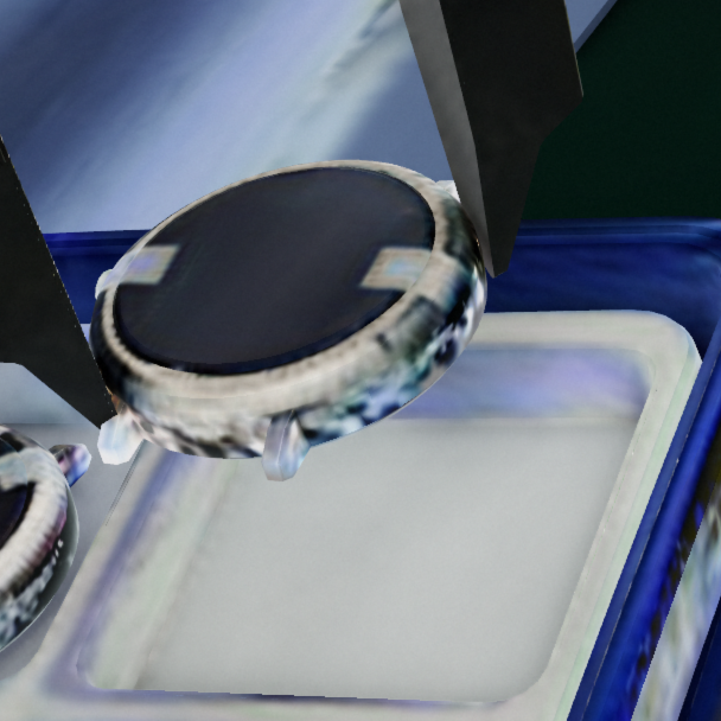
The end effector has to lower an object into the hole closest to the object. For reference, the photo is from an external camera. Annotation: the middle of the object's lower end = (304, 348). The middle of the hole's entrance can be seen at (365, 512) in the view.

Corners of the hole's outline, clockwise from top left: (228, 357), (664, 347), (533, 701), (50, 688)
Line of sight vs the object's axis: 55°
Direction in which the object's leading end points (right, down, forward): [0.26, 0.79, 0.56]
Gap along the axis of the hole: 24 mm
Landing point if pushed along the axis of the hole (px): (363, 499)
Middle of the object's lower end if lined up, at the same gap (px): (305, 360)
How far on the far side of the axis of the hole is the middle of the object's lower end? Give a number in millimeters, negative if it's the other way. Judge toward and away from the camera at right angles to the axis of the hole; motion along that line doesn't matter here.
2
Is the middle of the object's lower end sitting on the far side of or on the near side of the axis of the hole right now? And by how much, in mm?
2 mm to the far side
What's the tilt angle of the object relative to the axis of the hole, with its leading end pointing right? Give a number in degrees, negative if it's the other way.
-1
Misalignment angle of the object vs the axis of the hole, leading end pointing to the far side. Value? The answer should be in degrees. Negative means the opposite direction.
0
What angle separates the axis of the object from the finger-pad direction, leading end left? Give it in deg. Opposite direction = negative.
0
